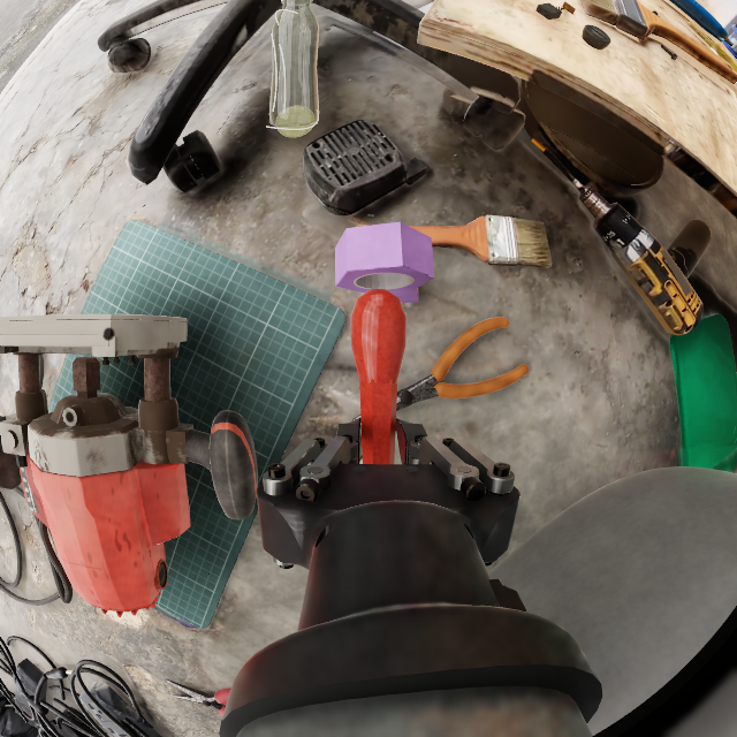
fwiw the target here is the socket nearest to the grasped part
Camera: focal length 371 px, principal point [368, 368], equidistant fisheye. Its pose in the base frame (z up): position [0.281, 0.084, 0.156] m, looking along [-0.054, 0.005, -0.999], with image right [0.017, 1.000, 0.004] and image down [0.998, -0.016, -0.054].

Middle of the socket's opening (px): [383, 281]
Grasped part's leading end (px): [378, 291]
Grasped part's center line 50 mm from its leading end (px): [378, 370]
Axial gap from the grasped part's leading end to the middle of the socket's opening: 1.4 cm
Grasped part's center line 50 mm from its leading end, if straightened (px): [381, 370]
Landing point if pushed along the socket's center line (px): [377, 271]
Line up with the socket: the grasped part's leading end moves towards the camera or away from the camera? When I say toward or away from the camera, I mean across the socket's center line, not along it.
Away
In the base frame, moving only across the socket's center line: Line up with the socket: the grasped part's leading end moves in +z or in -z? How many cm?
Hard to tell from this view: somewhere between 3.4 cm -z and 2.2 cm -z. I'd look again from closer, or from another side.
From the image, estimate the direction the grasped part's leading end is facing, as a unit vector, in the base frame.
[-1.00, 0.02, 0.01]
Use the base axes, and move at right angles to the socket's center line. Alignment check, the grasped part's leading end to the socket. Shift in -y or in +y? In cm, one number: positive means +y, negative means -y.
0.5
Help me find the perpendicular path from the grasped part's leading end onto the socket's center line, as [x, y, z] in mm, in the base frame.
[-0.1, 5.1, -24.1]
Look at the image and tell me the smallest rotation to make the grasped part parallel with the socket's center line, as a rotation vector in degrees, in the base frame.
[0, -1, 2]
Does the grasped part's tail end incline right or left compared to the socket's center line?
Left
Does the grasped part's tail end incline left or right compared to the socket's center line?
Left
